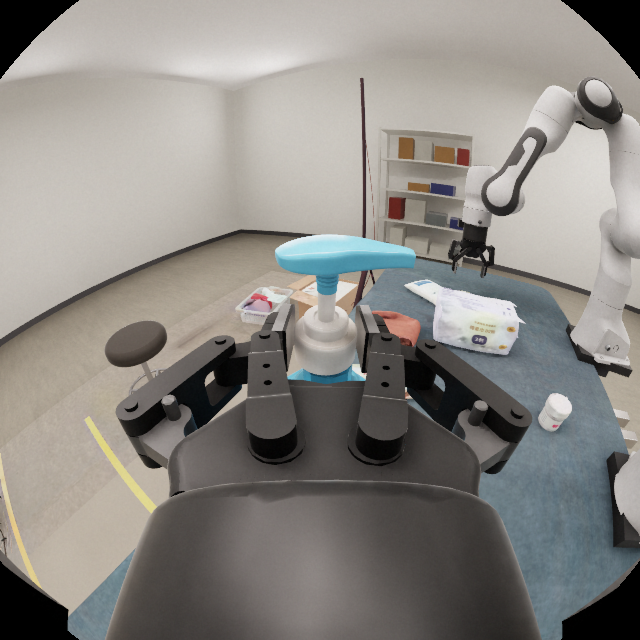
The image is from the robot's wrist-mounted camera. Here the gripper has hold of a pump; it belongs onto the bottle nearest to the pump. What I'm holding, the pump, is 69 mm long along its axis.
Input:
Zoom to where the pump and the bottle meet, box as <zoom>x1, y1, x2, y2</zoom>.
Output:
<zoom>200, 180, 400, 380</zoom>
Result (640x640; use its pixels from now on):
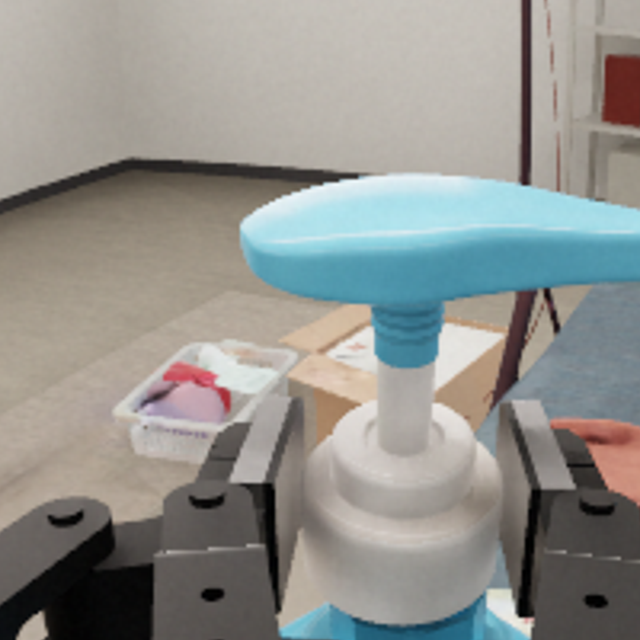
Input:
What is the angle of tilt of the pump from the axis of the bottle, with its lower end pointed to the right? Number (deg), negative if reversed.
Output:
-1
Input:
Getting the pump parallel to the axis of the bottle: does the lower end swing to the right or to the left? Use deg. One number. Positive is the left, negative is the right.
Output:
-1
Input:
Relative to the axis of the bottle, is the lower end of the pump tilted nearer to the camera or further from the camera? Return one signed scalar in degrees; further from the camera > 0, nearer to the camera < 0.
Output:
8
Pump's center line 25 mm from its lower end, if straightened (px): [399, 433]
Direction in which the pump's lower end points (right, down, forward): [-0.01, 0.79, 0.61]
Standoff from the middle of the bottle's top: 7 mm
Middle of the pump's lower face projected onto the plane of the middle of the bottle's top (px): [399, 581]
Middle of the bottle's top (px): [409, 583]
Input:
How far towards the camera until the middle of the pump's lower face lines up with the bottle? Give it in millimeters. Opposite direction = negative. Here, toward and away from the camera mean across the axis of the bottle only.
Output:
1
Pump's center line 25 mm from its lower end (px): [403, 444]
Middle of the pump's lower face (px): [399, 552]
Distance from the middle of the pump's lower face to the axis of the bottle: 2 mm
